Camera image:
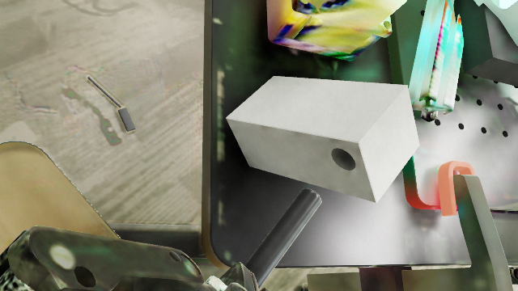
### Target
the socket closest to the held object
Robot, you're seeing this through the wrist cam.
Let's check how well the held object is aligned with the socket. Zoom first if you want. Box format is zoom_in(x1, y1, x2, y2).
zoom_in(230, 80, 400, 250)
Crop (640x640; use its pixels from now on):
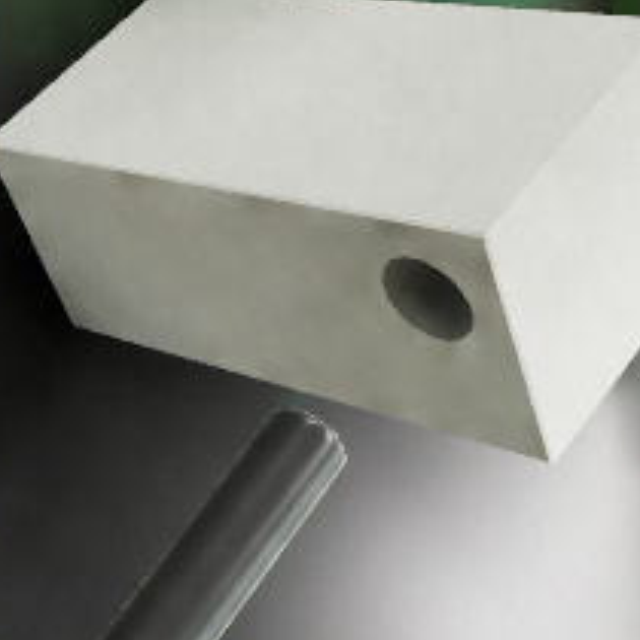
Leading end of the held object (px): (313, 430)
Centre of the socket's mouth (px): (426, 299)
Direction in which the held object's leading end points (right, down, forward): [0.59, -0.70, 0.40]
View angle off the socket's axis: 55 degrees
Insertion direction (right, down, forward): [0.63, -0.61, 0.48]
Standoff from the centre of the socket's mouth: 29.4 mm
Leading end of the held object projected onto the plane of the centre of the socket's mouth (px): (444, 277)
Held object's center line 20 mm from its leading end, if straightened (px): (213, 547)
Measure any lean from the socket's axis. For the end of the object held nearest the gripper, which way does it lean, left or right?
right
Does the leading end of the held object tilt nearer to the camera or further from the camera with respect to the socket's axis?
Nearer
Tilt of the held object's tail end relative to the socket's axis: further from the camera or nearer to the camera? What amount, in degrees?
6 degrees further
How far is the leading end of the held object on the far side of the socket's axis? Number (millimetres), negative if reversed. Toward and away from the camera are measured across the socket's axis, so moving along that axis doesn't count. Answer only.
-6.2
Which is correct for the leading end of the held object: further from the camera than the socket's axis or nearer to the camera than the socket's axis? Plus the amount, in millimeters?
6.2 mm nearer
